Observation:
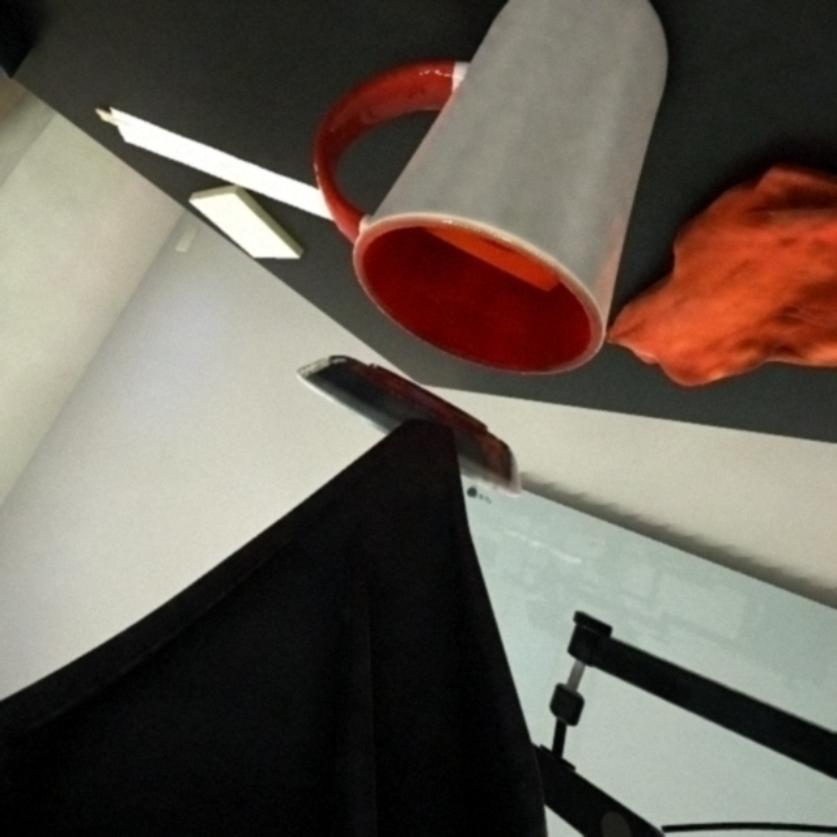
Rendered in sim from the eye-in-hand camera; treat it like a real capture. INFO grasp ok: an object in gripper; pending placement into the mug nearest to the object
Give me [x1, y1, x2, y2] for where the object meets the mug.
[270, 100, 760, 590]
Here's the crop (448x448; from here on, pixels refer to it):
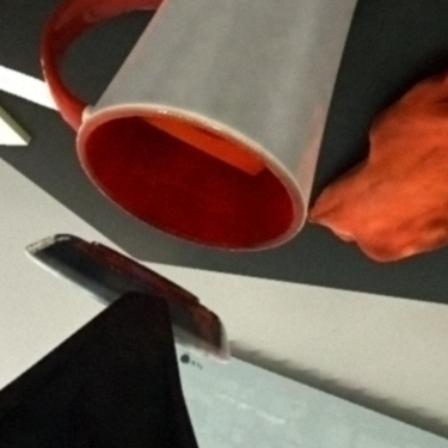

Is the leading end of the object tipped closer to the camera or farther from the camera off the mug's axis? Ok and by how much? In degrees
closer, 12°

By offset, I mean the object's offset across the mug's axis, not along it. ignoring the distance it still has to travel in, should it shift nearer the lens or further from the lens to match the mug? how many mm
nearer the lens, 4 mm

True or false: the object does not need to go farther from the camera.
True

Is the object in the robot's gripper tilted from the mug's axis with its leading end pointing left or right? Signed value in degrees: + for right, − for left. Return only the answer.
6

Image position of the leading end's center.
[146, 270]

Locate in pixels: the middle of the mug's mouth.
[182, 197]

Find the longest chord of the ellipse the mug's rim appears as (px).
221 px

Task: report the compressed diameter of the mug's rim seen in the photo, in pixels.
106 px

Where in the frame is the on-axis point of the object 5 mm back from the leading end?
[140, 281]

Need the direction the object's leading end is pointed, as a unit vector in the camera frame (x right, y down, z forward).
[0.48, -0.87, -0.02]

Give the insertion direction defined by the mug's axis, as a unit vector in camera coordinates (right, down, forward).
[0.38, -0.91, 0.18]

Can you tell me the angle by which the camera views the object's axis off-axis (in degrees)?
88°

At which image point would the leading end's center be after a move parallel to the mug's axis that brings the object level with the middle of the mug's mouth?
[176, 200]

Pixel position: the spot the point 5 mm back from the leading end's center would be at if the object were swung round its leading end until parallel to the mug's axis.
[141, 281]

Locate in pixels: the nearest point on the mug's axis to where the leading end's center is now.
[151, 269]
